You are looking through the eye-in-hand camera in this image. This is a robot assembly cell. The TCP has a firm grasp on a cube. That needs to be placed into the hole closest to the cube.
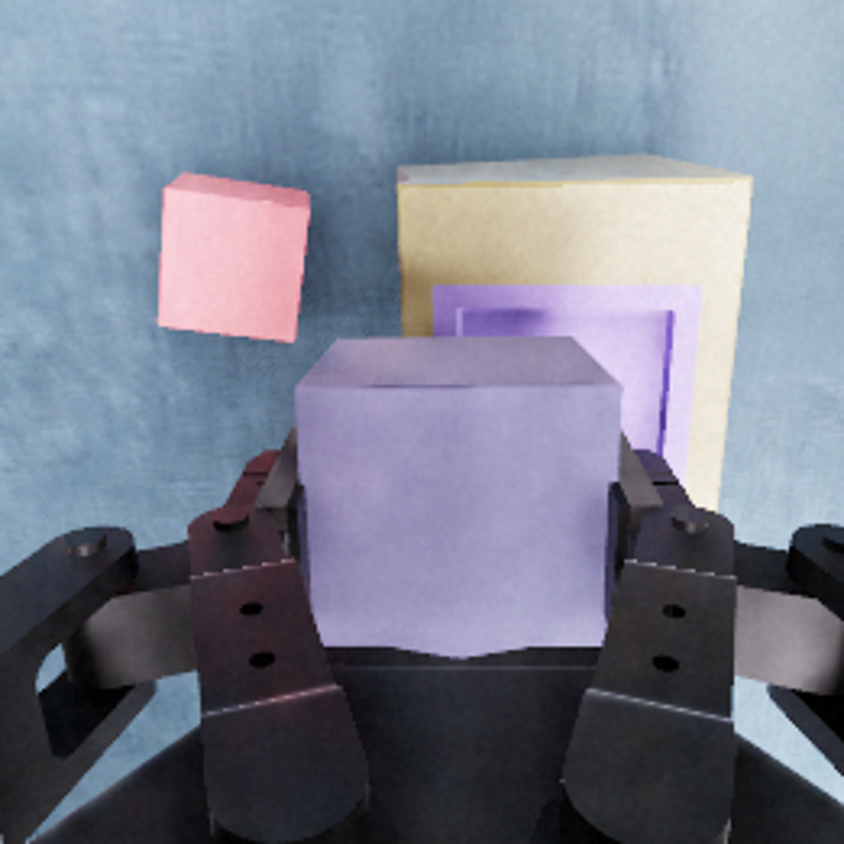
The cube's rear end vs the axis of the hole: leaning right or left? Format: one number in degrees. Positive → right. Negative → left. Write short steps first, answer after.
Leading end at (454, 451)
50 mm back along its center line: (457, 539)
If it were straight, that would be at (417, 565)
The difference has a component of 36.0 px right
At about 6.22 px/mm, that's 36.0 / 6.22 = 5.8 mm
Its rear end leans asin(5.8 / 50) = 7° that way, so its leading end points left
Answer: 7
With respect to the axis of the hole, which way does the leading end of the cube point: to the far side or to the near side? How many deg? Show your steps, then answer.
Leading end at (454, 451)
50 mm back along its center line: (457, 539)
If it were straight, that would be at (417, 565)
The difference has a component of 31.2 px to the near side
At about 5.46 px/mm, that's 31.2 / 5.46 = 5.7 mm
Its rear end leans asin(5.7 / 50) = 7° that way, so its leading end points to the far side
Answer: 7° to the far side
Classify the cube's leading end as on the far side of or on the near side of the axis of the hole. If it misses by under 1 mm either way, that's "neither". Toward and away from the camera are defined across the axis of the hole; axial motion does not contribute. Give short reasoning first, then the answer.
Leading end at (454, 451), hole at (559, 411)
Gap along the axis ≈ 29.0 mm
Pushed straight in, it lands at (468, 408)
Its miss has a component of 11.9 px to the far side
Scale that way ≈ 3.81 px/mm
Offset = 11.9 / 3.81 = 3.1 mm
Answer: far side
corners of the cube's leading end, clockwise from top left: (335, 338), (574, 335), (567, 557), (345, 557)
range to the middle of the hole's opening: 20.6 cm
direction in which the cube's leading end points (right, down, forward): [0.04, -0.26, 0.97]
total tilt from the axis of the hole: 9°
